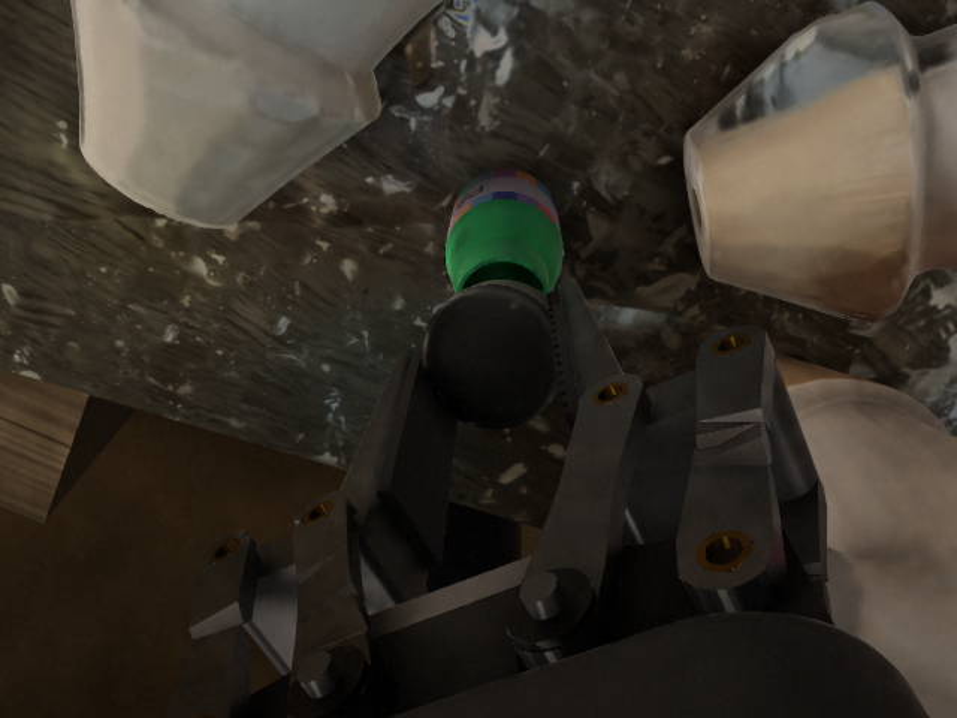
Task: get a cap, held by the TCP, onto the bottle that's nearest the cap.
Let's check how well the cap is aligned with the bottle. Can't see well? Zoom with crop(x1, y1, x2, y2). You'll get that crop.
crop(350, 190, 640, 480)
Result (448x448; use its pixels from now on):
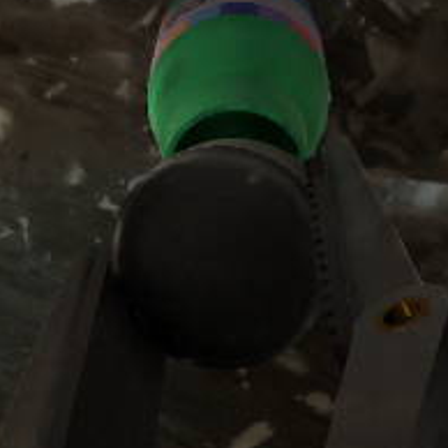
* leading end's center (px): (235, 244)
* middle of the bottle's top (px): (236, 174)
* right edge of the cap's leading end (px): (341, 249)
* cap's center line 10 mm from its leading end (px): (225, 253)
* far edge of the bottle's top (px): (234, 240)
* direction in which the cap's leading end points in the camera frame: [0.18, -0.15, 0.97]
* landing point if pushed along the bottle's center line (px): (236, 173)
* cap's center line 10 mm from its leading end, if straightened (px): (234, 273)
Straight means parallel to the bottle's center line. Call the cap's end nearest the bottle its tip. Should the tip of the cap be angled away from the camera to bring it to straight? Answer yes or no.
no
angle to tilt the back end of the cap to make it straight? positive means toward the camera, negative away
-18.8°
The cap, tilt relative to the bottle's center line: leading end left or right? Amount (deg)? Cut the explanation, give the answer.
8.6° right
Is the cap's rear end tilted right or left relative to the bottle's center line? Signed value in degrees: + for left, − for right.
8.6
